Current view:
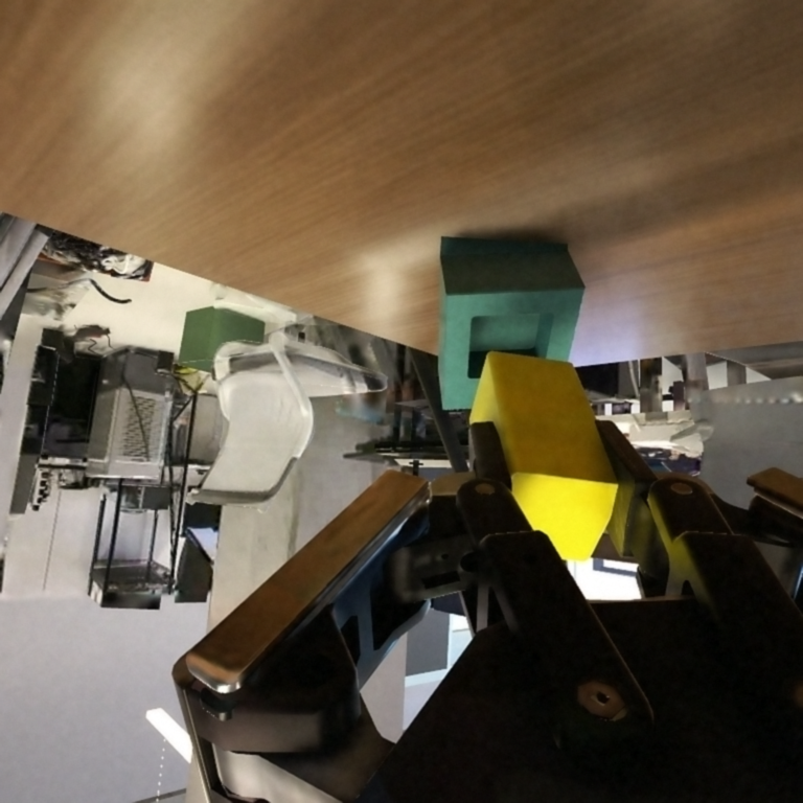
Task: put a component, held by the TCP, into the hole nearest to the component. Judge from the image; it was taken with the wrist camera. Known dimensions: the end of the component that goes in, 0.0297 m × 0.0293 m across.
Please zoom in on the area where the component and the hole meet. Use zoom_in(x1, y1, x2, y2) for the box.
zoom_in(330, 250, 710, 630)
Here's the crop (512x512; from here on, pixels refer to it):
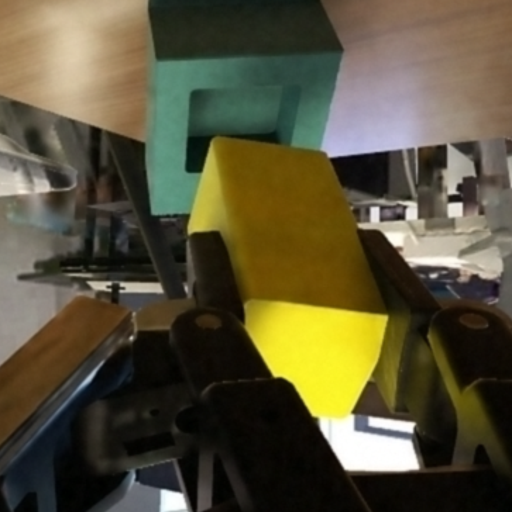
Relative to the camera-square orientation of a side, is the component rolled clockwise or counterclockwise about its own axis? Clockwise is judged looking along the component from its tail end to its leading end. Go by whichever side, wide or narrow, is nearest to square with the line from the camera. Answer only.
clockwise
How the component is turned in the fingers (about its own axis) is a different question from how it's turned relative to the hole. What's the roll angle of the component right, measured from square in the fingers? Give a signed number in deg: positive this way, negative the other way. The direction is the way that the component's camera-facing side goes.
+10
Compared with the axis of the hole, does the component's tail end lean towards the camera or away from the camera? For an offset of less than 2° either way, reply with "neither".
towards
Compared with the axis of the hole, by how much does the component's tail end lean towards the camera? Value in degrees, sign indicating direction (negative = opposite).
+10
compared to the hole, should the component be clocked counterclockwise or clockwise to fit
counterclockwise
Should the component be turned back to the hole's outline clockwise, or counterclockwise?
counterclockwise
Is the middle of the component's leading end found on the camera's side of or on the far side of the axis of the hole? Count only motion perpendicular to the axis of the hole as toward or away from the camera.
camera's side
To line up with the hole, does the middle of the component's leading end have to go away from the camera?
yes
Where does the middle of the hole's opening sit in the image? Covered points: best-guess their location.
(240, 131)
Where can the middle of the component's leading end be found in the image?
(254, 192)
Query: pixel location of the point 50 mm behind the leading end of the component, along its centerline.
(292, 330)
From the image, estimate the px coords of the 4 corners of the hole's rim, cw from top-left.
(190, 89), (302, 84), (286, 168), (184, 173)
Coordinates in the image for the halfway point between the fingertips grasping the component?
(280, 270)
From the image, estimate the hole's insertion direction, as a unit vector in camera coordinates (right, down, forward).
[-0.03, -0.70, 0.71]
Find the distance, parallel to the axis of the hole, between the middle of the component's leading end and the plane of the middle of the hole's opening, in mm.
30 mm
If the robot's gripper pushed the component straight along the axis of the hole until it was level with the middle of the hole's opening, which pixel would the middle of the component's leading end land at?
(235, 118)
